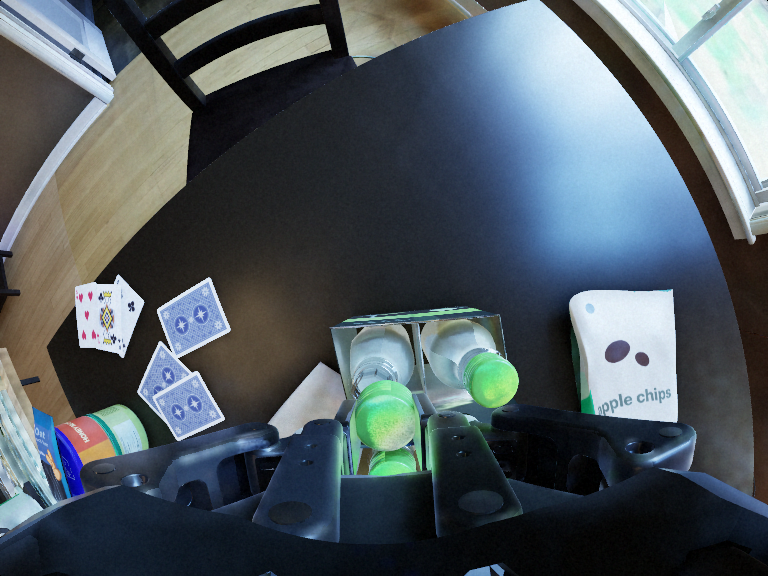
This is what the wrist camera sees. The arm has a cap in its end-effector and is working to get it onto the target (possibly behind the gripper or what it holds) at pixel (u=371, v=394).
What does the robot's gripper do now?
Tilt the cap's tail end 3° towards the camera, pivoting on its leading end. Shift the cap 7 mm left. Then guide it straight on.

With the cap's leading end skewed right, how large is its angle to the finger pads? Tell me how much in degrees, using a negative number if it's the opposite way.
2
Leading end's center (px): (386, 407)
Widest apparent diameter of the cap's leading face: 59 px
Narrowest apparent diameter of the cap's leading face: 53 px
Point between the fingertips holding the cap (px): (385, 420)
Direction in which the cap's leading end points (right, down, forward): [0.02, -0.04, 1.00]
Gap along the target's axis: 16 mm
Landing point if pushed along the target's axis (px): (387, 396)
